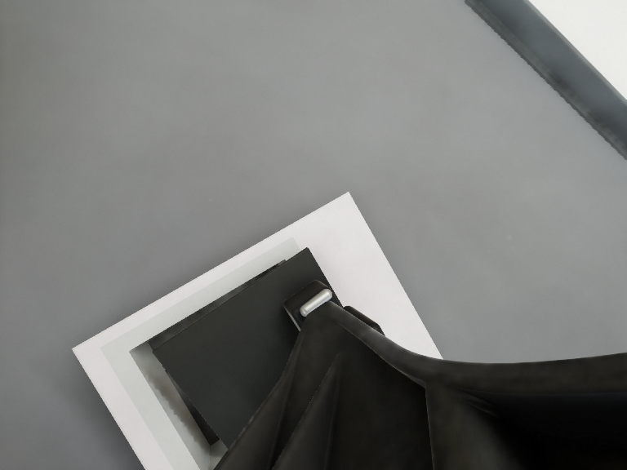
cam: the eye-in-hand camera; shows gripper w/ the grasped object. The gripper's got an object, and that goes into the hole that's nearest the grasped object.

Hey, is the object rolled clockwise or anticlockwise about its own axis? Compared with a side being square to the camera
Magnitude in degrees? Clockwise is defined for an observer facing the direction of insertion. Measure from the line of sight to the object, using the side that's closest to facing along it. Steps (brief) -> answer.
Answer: Across its leading end, its midline runs from [196, 407] to [340, 303]
Square to the camera, that would run from [193, 403] to [342, 307]
So it's rolled about 4° anticlockwise
Answer: Anticlockwise, 4°
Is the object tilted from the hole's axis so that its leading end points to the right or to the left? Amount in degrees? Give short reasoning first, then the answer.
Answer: Leading end at [272, 353]
10 mm back along its center line: [278, 363]
If it were straight, that would be at [275, 358]
The difference has a component of 2.9 px to the right
At about 2.56 px/mm, that's 2.9 / 2.56 = 1.1 mm
Its rear end leans asin(1.1 / 10) = 6° that way, so its leading end points to the left
Answer: Left, 6°
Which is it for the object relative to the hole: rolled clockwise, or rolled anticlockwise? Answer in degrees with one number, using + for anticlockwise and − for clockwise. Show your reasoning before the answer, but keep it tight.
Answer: Across its leading end, its midline runs from [196, 407] to [340, 303]
Matched to the hole, that would run from [194, 404] to [342, 307]
So it's rolled about 3° anticlockwise
Answer: 3
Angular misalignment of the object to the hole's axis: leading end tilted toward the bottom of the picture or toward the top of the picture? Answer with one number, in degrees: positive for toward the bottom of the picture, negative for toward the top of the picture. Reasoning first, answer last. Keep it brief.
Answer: Leading end at [272, 353]
10 mm back along its center line: [278, 363]
If it were straight, that would be at [275, 358]
The difference has a component of 4.7 px toward the bottom of the picture
At about 2.62 px/mm, that's 4.7 / 2.62 = 1.8 mm
Its rear end leans asin(1.8 / 10) = 10° that way, so its leading end points toward the top of the picture
Answer: -10
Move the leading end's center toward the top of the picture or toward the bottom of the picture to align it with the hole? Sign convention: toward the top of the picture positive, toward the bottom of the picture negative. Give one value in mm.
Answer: -6.3
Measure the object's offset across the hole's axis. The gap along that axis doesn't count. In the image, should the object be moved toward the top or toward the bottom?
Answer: Bottom
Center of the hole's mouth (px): [247, 365]
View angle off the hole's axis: 14°
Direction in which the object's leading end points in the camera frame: [-0.33, -0.10, 0.94]
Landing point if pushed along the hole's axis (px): [270, 349]
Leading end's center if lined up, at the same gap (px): [248, 370]
